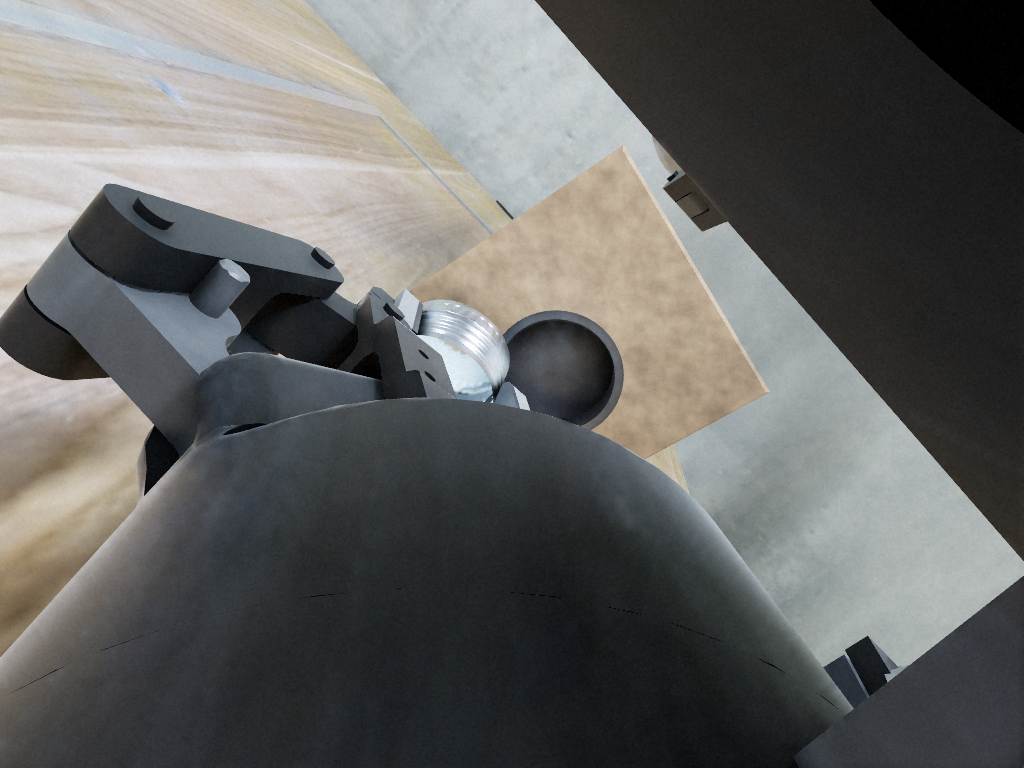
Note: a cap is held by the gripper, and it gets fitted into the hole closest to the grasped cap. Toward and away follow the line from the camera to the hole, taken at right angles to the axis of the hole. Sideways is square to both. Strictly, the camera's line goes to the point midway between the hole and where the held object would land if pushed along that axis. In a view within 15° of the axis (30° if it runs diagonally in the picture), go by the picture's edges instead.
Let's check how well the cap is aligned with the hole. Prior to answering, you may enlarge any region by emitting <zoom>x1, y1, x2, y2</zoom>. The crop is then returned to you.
<zoom>140, 90, 660, 610</zoom>
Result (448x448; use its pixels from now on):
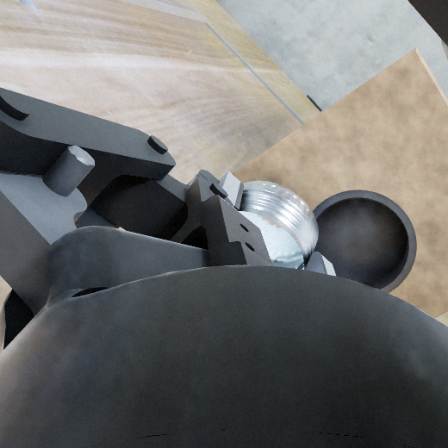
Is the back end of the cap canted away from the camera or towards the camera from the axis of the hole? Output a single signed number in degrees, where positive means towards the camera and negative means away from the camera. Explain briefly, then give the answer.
If it were straight, the cap would be seen about 19° from end-on
It's seen about 42° from end-on
Its back end leans 42 - 19 = 23° away from the camera, so its leading end points towards the camera
So: -23
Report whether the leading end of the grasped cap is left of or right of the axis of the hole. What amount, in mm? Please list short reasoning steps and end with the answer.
Leading end at (270, 222), hole at (358, 246)
Gap along the axis ≈ 7.3 mm
Pushed straight in, it lands at (274, 217)
Its miss has a component of 88.4 px left
Scale that way ≈ 2.76 px/mm
Offset = 88.4 / 2.76 = 32.0 mm
So: left, 32.0 mm
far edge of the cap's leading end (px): (259, 256)
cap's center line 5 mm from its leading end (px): (266, 230)
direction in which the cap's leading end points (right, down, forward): [0.26, -0.63, 0.73]
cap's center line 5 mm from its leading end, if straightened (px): (268, 226)
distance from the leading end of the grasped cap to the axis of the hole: 32.1 mm
